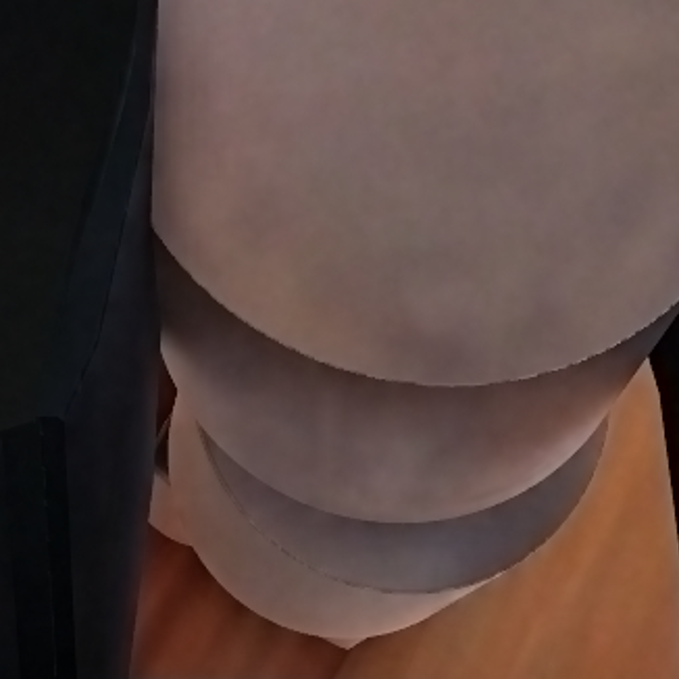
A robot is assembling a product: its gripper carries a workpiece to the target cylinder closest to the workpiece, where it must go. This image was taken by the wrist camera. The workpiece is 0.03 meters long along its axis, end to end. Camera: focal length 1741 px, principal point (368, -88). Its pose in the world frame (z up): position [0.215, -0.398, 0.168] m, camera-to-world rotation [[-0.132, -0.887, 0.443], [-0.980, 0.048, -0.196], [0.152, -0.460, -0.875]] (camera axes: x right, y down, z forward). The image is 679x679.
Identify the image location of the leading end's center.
(397, 265)
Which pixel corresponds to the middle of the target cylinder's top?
(404, 367)
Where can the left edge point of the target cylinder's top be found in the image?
(188, 359)
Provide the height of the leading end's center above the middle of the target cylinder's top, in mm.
20.8
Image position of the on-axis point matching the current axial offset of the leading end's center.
(466, 283)
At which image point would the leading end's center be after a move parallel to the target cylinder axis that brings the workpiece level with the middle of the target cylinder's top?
(346, 351)
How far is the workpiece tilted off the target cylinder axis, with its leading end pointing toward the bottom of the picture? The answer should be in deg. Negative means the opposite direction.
1
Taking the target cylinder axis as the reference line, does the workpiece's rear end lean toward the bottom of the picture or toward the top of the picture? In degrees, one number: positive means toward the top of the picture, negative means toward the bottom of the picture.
1
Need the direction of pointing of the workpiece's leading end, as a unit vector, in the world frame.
[-0.04, -0.10, -0.99]
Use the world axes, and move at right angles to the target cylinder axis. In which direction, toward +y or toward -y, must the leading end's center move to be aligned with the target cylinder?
-y
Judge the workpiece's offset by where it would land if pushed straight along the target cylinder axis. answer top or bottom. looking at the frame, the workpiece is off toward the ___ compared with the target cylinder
top
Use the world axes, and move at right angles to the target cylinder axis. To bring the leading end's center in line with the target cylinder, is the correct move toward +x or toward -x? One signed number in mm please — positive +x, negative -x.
-1.4
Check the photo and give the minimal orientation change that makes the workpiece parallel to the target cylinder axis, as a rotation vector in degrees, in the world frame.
[6, -2, 0]
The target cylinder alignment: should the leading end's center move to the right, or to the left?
right
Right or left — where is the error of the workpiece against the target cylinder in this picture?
Left
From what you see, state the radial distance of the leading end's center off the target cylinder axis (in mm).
4.1
